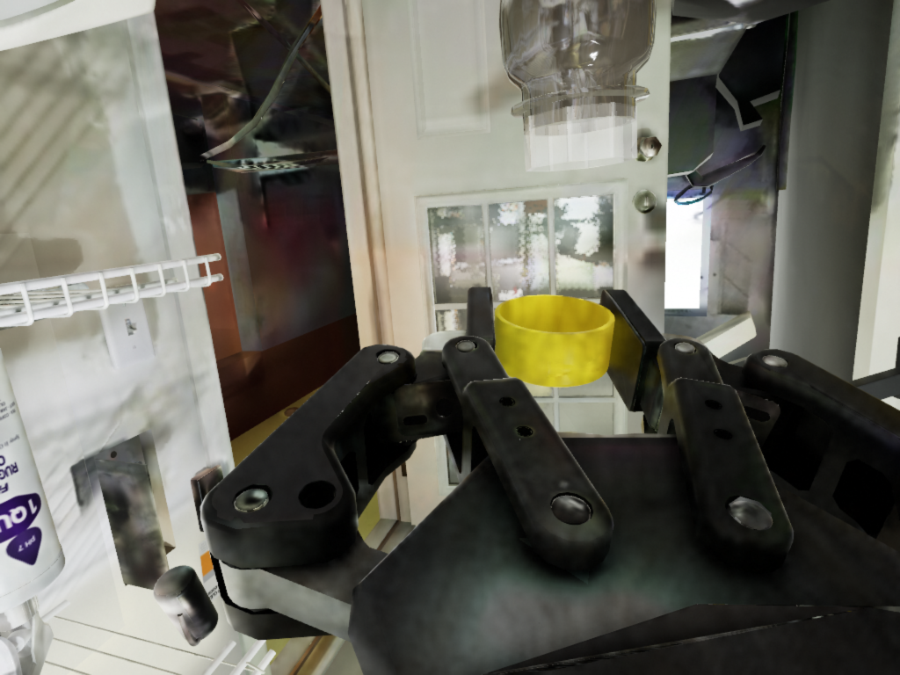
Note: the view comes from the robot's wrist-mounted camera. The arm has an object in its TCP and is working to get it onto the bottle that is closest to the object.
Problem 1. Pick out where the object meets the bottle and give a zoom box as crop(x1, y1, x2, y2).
crop(350, 110, 660, 420)
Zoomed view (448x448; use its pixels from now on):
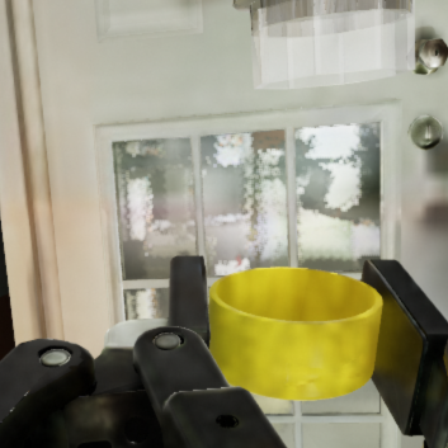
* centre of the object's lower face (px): (294, 292)
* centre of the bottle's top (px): (331, 80)
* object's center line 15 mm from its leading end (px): (289, 360)
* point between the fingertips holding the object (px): (279, 293)
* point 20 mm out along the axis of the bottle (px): (333, 190)
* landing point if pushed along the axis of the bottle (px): (288, 85)
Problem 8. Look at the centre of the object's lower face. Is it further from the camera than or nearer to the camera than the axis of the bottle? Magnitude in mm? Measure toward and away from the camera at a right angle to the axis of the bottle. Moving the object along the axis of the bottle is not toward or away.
Can't tell exactly from this view: probably between 7.0 mm nearer and 5.0 mm further. I'd look again from closer, or from another side.
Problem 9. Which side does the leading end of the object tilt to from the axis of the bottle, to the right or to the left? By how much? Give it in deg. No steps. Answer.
right, 6.1°
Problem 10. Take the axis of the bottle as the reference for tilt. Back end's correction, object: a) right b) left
a
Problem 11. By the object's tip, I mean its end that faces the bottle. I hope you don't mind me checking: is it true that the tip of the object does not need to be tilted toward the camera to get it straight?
Yes
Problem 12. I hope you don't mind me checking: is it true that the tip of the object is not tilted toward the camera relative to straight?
No
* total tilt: 10.6°
